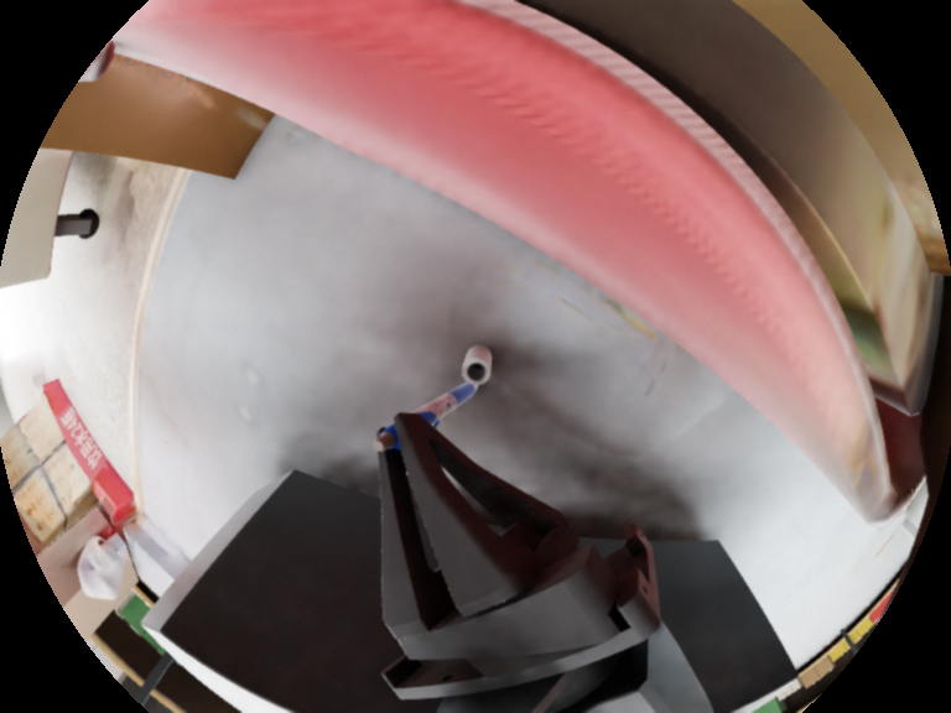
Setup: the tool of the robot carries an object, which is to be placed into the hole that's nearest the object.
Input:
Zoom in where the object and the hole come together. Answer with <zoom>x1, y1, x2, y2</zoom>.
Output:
<zoom>420, 310, 550, 440</zoom>
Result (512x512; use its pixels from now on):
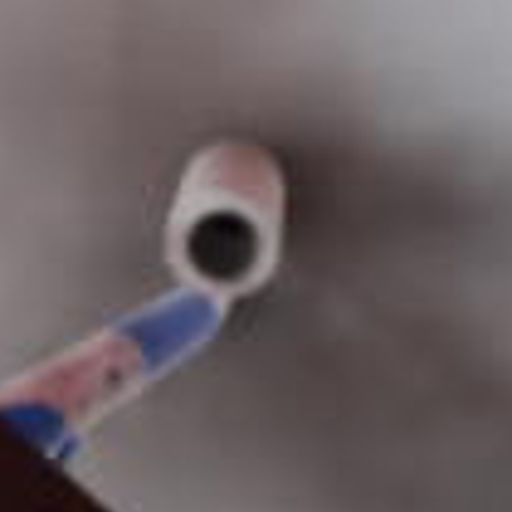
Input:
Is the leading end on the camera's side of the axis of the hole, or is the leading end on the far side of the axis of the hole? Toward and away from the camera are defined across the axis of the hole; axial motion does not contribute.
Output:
far side
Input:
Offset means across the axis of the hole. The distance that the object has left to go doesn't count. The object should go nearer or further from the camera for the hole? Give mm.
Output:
Nearer, 9 mm.
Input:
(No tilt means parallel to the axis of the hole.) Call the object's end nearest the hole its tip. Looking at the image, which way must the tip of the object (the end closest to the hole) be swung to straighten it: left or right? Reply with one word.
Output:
left
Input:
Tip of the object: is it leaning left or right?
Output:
Right.
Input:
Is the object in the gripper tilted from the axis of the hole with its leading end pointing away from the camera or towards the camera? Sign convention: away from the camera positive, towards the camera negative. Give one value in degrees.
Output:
+8
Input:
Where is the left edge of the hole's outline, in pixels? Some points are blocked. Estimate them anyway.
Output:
(188, 239)
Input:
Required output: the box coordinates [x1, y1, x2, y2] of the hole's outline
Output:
[188, 213, 256, 278]
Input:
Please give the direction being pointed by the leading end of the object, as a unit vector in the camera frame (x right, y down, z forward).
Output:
[0.25, -0.08, 0.97]
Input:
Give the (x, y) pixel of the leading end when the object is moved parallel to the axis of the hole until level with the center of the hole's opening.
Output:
(221, 291)
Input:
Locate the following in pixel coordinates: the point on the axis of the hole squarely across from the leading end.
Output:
(221, 251)
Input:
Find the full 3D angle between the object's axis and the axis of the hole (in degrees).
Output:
15
